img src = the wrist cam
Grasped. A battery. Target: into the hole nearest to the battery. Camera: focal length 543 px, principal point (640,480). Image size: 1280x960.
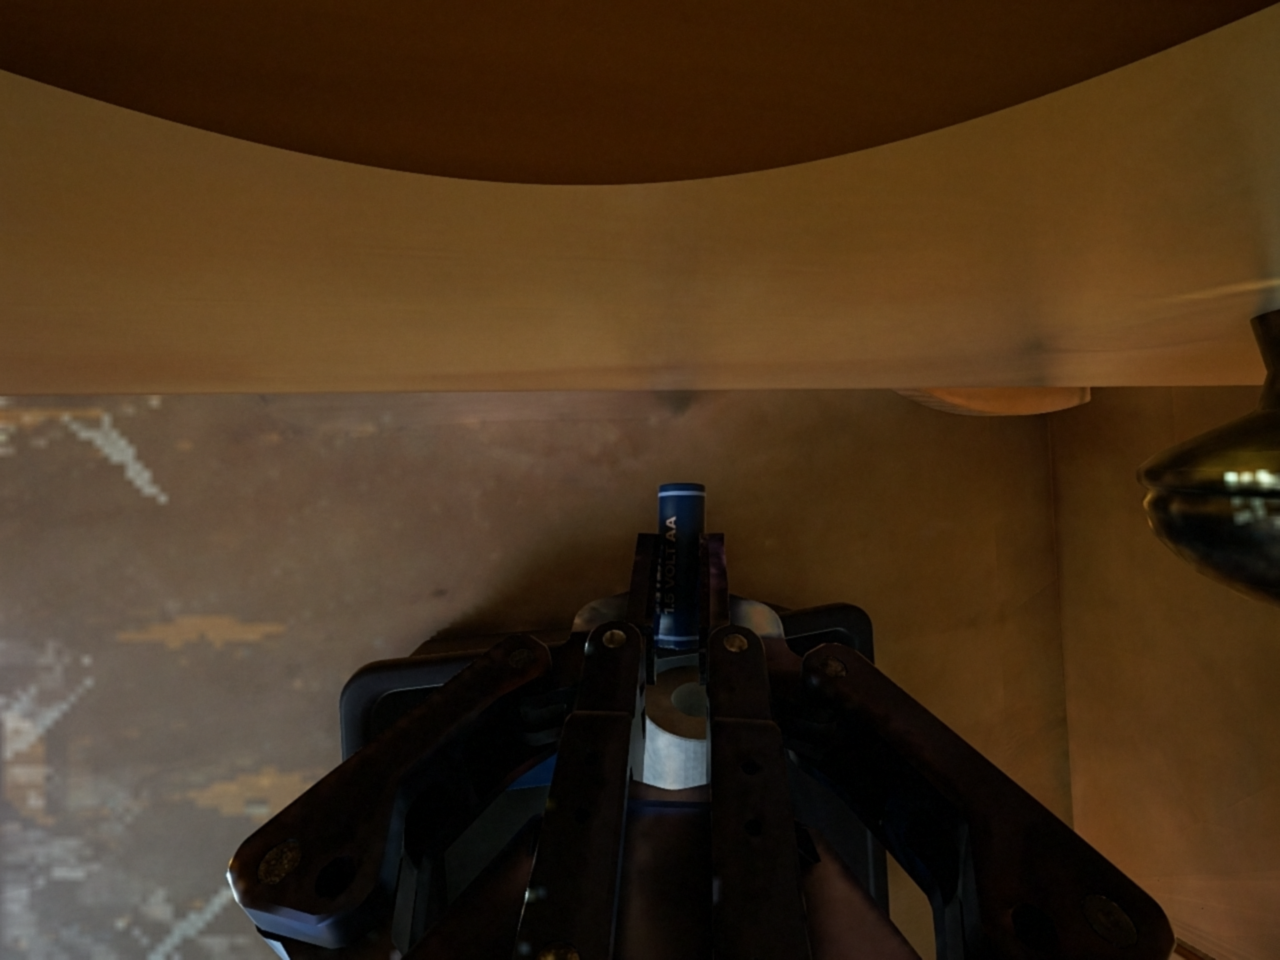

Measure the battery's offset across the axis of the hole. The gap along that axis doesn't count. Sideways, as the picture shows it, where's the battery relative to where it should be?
Too far left
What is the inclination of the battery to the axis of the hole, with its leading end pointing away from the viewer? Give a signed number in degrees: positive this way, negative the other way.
-20
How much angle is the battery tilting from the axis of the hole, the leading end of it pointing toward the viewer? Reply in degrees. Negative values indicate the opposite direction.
20
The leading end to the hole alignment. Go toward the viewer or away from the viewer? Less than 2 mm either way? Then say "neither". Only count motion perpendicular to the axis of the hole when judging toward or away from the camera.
neither
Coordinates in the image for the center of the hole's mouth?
(696,698)
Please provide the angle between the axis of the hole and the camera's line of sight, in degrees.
53 degrees
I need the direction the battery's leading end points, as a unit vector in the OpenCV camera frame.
[-0.02, 1.00, -0.08]
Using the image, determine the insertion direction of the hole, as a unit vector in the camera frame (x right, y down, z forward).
[0.01, 0.96, 0.27]
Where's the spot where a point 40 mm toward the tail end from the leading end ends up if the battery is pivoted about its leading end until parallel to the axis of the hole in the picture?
(680,519)
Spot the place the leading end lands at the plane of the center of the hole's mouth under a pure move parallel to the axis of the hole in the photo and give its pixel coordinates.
(678,697)
